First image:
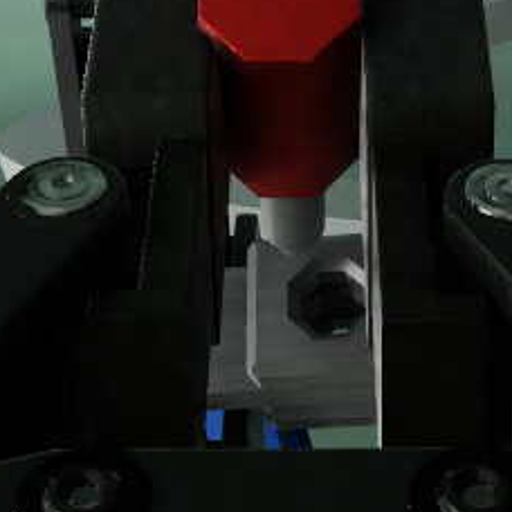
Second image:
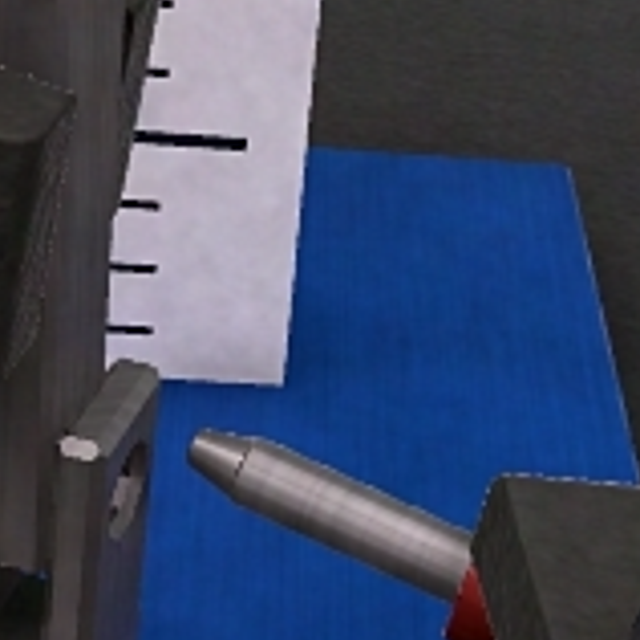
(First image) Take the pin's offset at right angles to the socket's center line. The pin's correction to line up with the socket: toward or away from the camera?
Toward
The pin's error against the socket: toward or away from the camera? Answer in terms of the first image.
Away
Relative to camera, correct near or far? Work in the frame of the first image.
Near
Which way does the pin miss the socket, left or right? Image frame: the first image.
left
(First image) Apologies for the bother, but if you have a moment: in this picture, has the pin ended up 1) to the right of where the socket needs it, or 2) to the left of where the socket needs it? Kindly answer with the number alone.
2
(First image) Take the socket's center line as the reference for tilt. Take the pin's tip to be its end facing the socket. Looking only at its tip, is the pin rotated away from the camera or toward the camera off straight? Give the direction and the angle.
Away from the camera, 7°
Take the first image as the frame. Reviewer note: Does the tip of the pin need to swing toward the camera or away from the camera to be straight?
The tip needs to swing 7° toward the camera.
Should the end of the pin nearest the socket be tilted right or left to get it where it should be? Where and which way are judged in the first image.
right
